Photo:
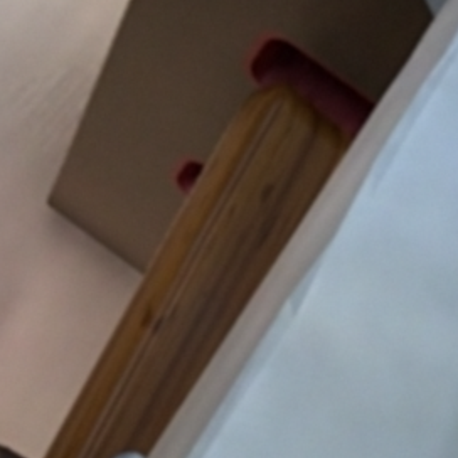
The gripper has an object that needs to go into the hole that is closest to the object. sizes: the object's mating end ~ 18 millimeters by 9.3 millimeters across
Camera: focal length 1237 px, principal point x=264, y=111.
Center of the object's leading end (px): x=315, y=110
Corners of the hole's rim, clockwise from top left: x=272, y=29, x=411, y=131, x=372, y=168, x=243, y=74
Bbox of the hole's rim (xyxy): [243, 29, 411, 168]
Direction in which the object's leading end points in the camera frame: [0.46, -0.80, 0.38]
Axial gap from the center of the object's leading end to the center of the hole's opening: 2.1 mm
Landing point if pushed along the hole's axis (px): x=323, y=99
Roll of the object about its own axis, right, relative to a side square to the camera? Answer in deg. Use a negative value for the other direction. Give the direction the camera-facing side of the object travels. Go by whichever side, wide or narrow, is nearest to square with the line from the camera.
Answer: 29
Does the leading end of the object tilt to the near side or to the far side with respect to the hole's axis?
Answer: Near side
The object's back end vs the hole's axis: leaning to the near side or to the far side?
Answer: Far side
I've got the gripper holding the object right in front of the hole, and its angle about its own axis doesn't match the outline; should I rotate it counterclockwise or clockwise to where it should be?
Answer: Rotate it 24° counterclockwise.
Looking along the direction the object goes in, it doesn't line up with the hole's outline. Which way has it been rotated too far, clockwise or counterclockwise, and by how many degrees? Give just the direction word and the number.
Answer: clockwise 24
